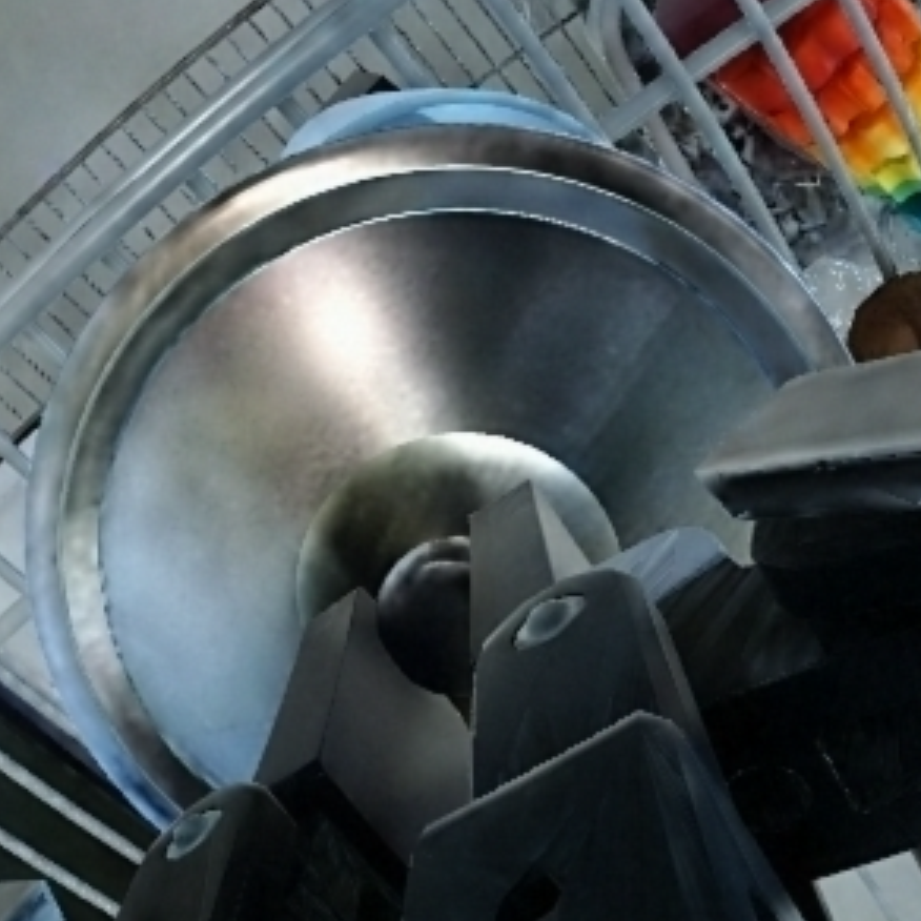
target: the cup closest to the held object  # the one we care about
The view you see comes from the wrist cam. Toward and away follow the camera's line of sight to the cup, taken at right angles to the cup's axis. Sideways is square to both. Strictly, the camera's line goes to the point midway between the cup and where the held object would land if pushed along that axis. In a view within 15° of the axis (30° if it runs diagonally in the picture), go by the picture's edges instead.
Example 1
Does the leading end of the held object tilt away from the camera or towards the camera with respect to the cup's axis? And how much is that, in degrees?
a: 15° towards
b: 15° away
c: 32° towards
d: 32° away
b
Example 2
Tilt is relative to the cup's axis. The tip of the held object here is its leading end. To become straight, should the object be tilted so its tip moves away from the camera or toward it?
It should be tilted so its tip moves toward the camera.
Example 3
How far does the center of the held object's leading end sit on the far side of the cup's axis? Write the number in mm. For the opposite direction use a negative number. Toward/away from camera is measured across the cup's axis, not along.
22
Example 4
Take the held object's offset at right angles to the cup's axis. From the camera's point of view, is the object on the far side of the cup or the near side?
The far side
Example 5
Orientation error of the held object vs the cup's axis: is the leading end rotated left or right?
Right
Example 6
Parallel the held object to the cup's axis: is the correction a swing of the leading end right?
No
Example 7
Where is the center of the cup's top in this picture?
[464, 310]
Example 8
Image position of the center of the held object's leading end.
[459, 580]
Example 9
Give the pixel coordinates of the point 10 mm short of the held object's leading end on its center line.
[461, 615]
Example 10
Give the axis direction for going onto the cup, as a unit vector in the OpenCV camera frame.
[-0.16, -0.51, 0.84]
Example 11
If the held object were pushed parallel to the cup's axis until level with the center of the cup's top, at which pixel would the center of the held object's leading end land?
[436, 523]
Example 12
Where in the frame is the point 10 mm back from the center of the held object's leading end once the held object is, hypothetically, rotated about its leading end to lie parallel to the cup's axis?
[481, 630]
